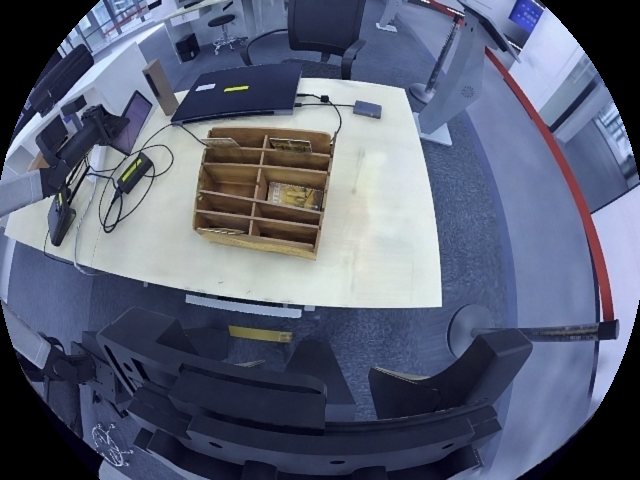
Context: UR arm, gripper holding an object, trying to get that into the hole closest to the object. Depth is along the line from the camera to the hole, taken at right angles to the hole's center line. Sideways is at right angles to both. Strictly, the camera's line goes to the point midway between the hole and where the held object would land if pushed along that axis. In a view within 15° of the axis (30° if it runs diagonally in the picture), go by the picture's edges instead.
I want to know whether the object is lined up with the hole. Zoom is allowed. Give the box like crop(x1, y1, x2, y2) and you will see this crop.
crop(80, 70, 200, 190)
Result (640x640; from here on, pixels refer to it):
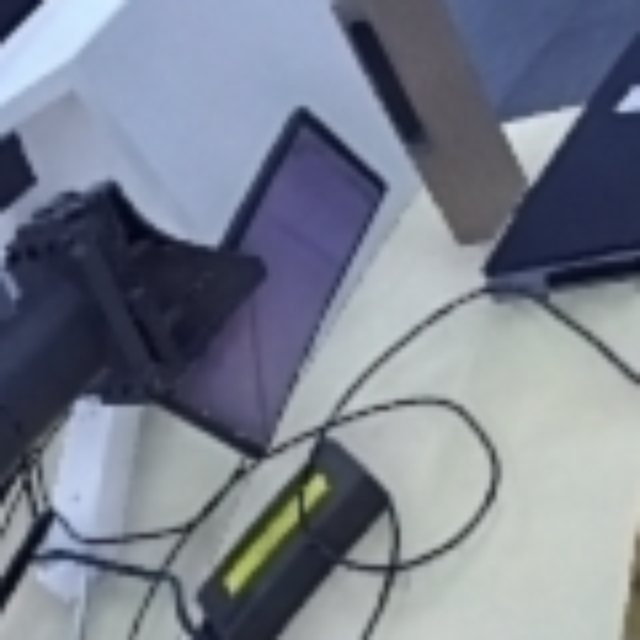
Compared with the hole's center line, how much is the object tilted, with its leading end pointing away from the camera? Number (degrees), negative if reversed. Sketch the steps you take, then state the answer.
If it were straight, the object would be seen about 50° from end-on
It's seen about 66° from end-on
Its tail end leans 66 - 50 = 16° away from the camera, so its leading end points towards the camera
Answer: -16
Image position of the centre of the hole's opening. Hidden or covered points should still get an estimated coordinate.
[388, 84]
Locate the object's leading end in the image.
[344, 145]
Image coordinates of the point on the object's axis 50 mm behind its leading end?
[300, 228]
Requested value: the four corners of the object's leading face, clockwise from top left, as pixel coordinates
[296, 105], [305, 103], [391, 183], [381, 184]
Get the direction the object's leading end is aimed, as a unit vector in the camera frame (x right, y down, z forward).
[0.23, -0.97, 0.06]
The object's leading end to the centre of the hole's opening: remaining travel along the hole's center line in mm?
Hard to tell from this far: probably 1 to 74 mm. A closer look would settle it.
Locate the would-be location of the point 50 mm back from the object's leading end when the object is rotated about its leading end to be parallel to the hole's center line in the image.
[298, 211]
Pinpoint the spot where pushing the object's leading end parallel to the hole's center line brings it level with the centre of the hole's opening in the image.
[377, 102]
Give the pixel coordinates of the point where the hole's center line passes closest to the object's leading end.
[355, 126]
